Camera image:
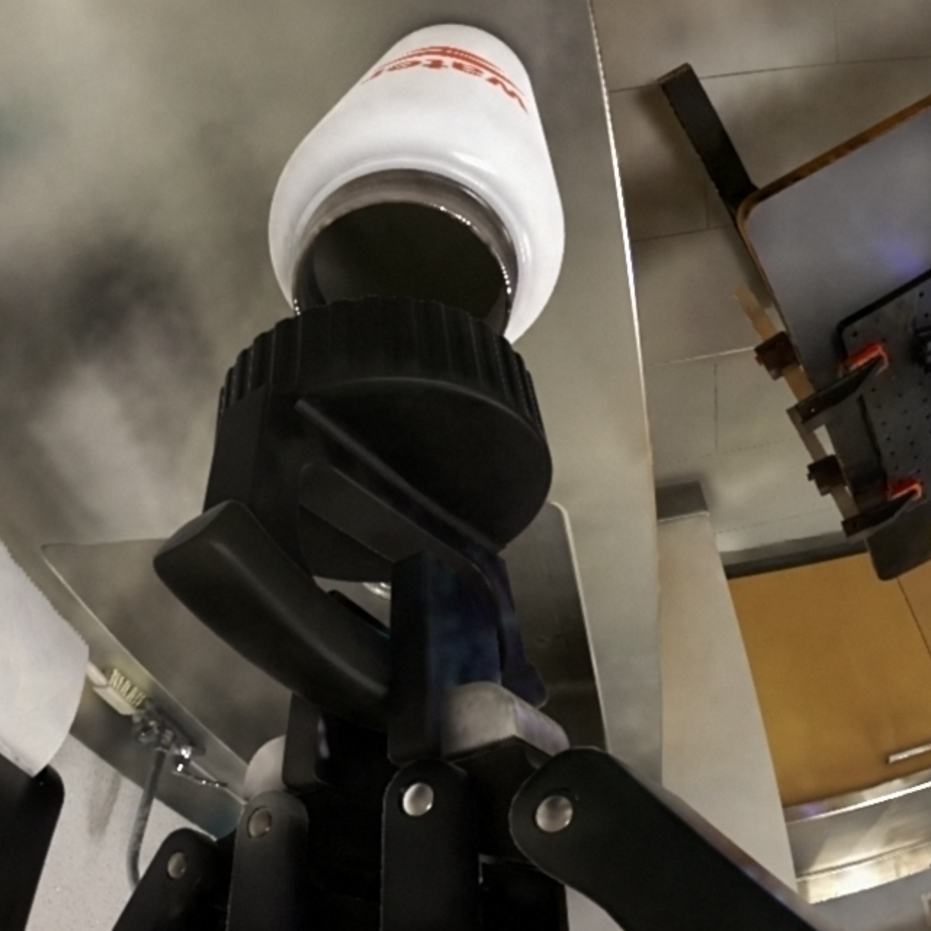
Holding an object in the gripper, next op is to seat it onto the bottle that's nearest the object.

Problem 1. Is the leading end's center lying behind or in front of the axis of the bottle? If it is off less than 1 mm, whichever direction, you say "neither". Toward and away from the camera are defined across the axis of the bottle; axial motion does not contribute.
Behind

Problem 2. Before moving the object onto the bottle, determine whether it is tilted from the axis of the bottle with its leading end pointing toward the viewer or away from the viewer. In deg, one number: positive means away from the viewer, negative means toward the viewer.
-6

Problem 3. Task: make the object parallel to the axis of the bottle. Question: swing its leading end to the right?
Yes
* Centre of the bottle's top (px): x=399, y=302
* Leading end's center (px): x=377, y=420
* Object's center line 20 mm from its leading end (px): x=381, y=495
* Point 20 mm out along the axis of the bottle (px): x=389, y=345
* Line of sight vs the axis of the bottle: 30°
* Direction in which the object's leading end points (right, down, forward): [-0.13, -0.67, 0.73]
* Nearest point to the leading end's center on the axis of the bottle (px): x=378, y=389
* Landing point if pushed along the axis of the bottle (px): x=397, y=331
